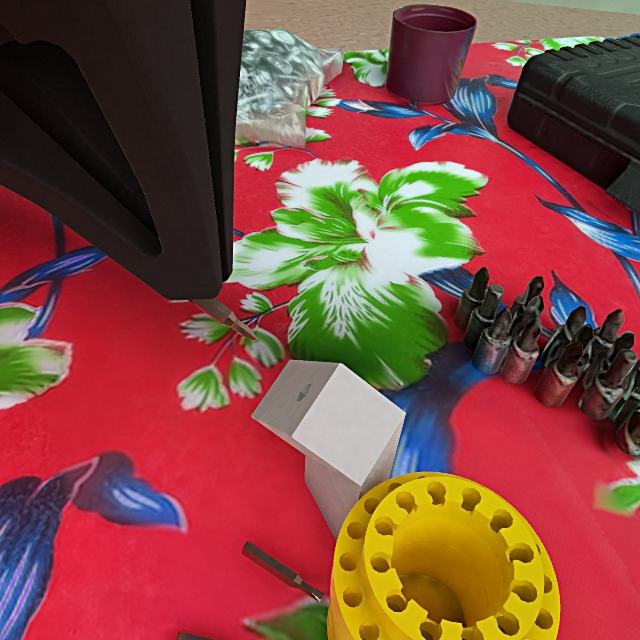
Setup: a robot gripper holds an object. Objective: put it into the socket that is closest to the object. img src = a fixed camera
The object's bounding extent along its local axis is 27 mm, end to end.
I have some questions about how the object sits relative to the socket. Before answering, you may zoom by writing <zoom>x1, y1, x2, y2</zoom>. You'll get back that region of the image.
<zoom>180, 240, 360, 420</zoom>
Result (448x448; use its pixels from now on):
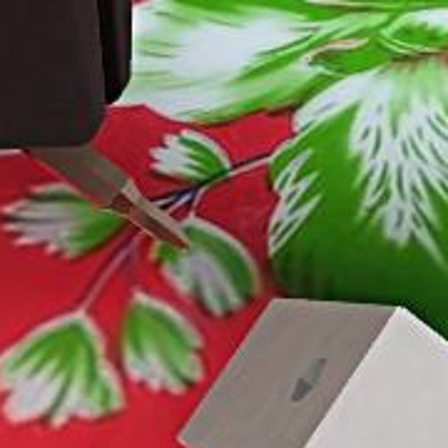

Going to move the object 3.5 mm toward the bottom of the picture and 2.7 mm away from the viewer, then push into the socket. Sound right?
Yes. It's already straight, so go ahead.
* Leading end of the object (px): (189, 247)
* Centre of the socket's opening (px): (308, 379)
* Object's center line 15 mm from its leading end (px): (65, 155)
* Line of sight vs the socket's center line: 72°
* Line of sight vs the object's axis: 79°
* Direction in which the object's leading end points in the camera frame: [0.76, 0.59, 0.26]
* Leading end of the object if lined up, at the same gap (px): (164, 272)
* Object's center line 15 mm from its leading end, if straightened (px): (65, 154)
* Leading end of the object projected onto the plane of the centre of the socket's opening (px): (335, 356)
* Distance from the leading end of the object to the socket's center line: 4.4 mm
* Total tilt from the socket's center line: 0°
